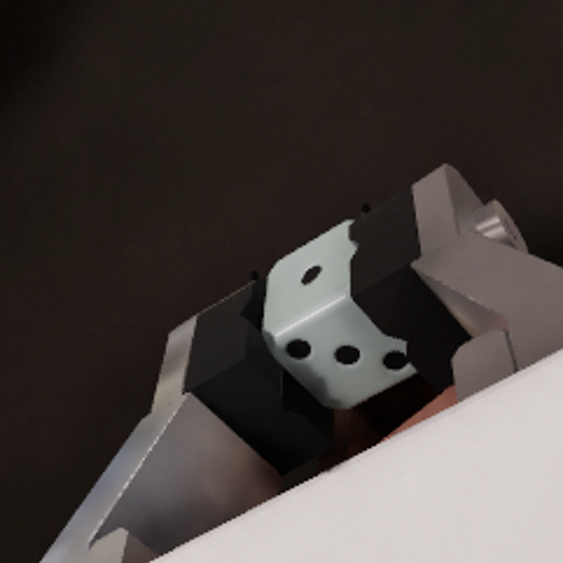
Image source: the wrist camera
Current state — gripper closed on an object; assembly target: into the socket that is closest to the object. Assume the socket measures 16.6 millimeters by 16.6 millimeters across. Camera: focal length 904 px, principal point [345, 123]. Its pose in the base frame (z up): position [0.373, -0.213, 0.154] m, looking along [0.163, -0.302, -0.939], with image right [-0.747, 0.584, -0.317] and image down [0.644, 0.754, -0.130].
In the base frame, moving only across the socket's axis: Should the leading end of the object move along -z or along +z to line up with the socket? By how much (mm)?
+z, 1 mm
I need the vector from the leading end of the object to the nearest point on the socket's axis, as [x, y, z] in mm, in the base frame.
[2.4, 0.3, 0.7]
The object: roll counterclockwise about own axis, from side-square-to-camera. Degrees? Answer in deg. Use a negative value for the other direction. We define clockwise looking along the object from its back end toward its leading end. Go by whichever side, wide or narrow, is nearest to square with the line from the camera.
-26
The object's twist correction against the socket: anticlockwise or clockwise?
The twist correction is anticlockwise.
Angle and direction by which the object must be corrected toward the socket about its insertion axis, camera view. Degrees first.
9° counterclockwise
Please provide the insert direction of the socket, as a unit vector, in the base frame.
[0.00, 0.91, -0.40]
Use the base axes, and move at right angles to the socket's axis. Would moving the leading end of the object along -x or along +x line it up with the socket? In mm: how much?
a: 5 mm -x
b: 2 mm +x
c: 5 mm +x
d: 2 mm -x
b
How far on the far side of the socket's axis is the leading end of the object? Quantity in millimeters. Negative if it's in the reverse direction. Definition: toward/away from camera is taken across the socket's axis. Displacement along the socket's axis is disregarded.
0
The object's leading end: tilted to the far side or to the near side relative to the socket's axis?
far side
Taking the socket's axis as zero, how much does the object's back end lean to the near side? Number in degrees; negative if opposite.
17
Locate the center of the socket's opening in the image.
[397, 395]
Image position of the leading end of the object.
[382, 350]
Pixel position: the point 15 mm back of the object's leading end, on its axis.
[314, 277]
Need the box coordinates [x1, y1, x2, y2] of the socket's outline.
[346, 331, 448, 467]
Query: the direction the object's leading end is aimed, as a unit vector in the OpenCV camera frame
[0.58, 0.71, 0.39]
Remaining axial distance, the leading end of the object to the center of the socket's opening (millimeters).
6 mm
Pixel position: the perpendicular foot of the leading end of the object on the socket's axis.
[368, 364]
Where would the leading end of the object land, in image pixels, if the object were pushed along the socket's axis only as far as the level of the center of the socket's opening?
[410, 382]
